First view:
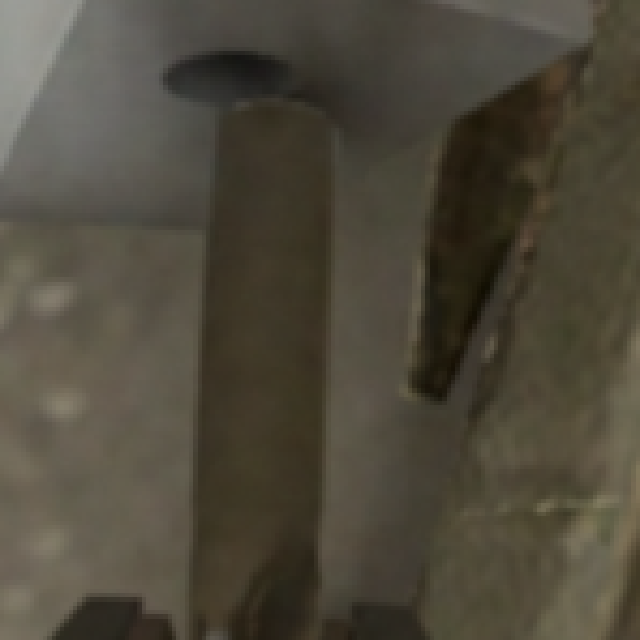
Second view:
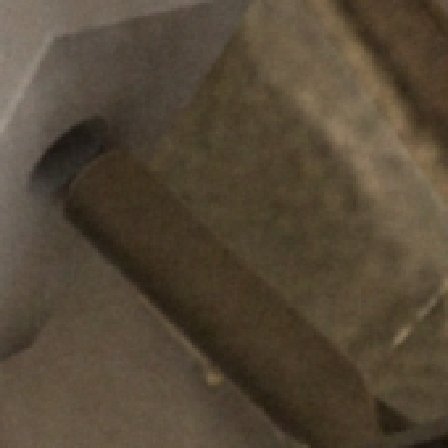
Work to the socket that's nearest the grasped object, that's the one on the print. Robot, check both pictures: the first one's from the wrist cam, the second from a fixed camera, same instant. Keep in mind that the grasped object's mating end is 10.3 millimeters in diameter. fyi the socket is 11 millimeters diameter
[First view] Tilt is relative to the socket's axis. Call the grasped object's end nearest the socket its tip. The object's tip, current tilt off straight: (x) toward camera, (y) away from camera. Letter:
y

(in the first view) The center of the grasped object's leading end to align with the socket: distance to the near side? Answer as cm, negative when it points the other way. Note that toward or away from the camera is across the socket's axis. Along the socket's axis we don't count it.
+0.54

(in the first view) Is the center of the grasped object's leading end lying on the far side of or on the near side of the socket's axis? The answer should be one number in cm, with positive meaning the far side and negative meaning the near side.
+0.54

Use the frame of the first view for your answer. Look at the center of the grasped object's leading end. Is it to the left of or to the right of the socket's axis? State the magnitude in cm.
0.35 cm right

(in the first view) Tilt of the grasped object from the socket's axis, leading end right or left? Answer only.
right

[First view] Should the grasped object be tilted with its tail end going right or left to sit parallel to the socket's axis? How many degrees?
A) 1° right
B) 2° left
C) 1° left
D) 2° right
D

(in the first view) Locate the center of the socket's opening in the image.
(231, 80)

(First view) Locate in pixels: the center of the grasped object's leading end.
(275, 124)

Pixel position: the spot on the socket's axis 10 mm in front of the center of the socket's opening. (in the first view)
(230, 190)

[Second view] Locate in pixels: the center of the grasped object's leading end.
(95, 183)

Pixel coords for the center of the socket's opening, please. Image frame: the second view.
(67, 156)

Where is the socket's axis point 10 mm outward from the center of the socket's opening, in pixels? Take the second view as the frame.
(132, 224)

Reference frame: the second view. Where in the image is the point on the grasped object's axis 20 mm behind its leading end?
(221, 306)

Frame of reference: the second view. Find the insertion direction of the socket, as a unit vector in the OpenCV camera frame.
[-0.67, -0.71, 0.19]

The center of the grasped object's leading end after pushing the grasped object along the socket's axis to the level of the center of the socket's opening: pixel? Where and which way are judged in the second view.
(83, 171)

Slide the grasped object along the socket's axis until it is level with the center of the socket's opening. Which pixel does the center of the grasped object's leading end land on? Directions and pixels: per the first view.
(275, 105)

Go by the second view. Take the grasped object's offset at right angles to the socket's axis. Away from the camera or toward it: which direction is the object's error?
Away from the camera.

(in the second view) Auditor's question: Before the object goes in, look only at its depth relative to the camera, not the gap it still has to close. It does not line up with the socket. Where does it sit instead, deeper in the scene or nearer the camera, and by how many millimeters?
Deeper in the scene, 6.5 mm
